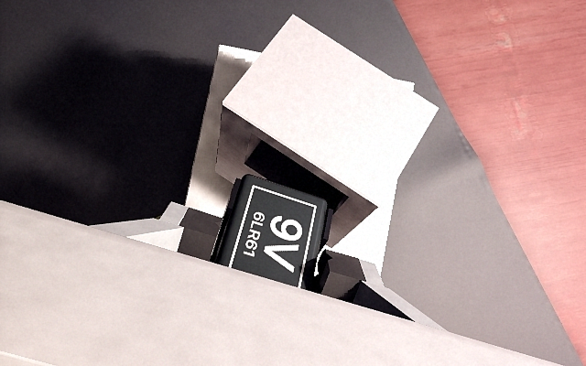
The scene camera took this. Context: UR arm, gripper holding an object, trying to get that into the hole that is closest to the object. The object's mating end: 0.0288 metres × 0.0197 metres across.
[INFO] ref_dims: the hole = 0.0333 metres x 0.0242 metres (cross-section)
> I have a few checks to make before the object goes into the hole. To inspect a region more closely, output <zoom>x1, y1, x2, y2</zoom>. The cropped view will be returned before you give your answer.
<zoom>180, 100, 410, 330</zoom>
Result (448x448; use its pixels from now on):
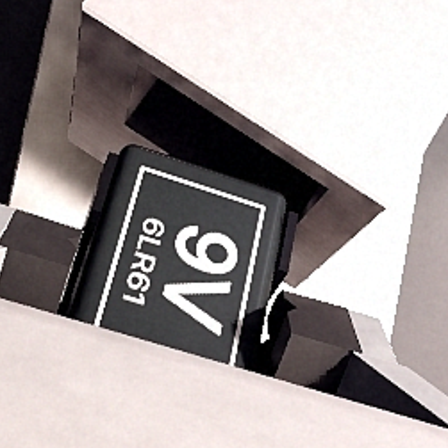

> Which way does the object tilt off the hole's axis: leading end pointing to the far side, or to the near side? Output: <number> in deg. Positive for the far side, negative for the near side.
16

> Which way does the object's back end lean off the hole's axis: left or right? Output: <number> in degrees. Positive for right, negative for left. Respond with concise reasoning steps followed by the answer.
Leading end at (193, 193)
20 mm back along its center line: (164, 305)
If it were straight, that would be at (120, 298)
The difference has a component of 39.6 px right
At about 6.89 px/mm, that's 39.6 / 6.89 = 5.7 mm
Its back end leans asin(5.7 / 20) = 17° that way, so its leading end points left
Final answer: 17

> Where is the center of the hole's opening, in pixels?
(218, 154)

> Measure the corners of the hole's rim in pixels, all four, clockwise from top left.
(138, 64), (328, 189), (289, 233), (123, 124)

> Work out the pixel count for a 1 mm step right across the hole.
6.4

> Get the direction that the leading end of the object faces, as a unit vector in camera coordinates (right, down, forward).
[0.19, -0.79, 0.58]

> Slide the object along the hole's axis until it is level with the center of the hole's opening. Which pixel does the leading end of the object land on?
(219, 154)

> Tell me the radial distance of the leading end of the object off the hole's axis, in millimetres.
0.2
